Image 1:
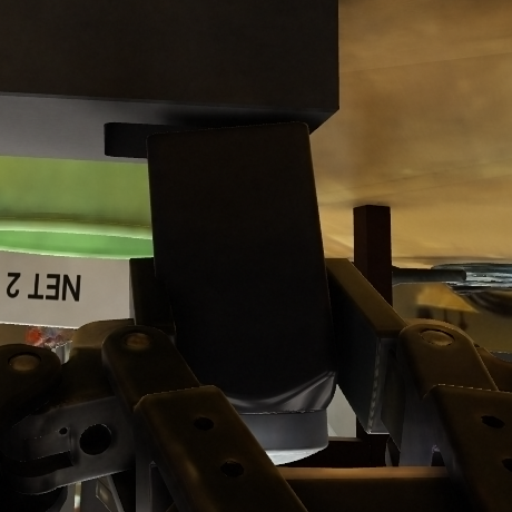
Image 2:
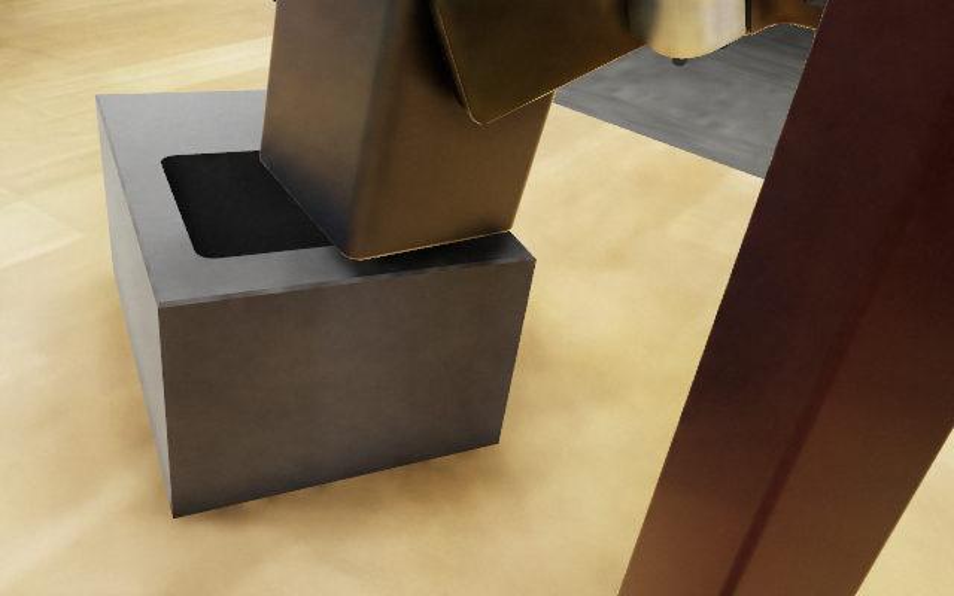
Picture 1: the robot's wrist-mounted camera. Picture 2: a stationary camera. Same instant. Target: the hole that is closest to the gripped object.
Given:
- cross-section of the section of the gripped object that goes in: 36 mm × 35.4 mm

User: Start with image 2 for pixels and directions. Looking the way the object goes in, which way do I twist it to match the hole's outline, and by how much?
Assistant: Clockwise, 11°
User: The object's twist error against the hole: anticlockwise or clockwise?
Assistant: The twist error is anticlockwise.
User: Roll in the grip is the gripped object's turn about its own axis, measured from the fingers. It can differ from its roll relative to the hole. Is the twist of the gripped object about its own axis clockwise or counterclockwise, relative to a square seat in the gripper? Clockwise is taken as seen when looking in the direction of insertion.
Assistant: counterclockwise
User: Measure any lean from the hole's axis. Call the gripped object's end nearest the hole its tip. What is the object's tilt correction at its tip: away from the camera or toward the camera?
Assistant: The tip needs 3° toward the camera.
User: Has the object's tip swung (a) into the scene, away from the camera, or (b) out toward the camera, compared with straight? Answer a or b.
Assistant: a
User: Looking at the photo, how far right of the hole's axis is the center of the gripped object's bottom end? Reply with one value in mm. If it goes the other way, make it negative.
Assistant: +18
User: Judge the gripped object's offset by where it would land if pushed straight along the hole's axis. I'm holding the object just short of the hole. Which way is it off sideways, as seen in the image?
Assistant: Right.
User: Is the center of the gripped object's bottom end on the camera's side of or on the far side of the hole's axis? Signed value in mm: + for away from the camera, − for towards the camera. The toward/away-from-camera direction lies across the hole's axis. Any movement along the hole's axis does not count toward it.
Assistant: -5
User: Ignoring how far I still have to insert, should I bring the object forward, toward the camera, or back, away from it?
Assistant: I should bring it back.
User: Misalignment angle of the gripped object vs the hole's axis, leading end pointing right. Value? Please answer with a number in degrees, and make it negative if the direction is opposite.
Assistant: -5
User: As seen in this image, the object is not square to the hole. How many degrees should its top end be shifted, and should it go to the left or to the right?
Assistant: 5 degrees, to the left
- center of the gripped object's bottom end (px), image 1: [227, 148]
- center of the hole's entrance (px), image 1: [177, 144]
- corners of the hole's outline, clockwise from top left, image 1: [103, 121], [268, 130], [238, 163], [104, 156]
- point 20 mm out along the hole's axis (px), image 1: [175, 219]
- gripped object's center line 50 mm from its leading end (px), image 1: [242, 362]
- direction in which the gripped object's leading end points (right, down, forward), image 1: [-0.02, -0.97, 0.26]
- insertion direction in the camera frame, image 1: [0.06, -0.98, 0.20]
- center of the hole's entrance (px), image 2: [285, 194]
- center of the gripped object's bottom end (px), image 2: [386, 193]
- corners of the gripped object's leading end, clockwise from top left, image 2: [253, 155], [415, 138], [518, 231], [348, 264]
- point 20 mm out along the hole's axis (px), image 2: [287, 91]
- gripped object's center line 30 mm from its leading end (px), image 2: [417, 34]
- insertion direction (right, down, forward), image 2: [-0.14, 0.83, 0.54]
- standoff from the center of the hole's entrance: 4 mm
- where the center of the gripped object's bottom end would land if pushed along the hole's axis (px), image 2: [384, 213]
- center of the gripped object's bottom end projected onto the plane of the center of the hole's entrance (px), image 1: [227, 132]
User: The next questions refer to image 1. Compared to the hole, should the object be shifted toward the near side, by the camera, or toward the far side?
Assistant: Toward the far side, 14 mm.
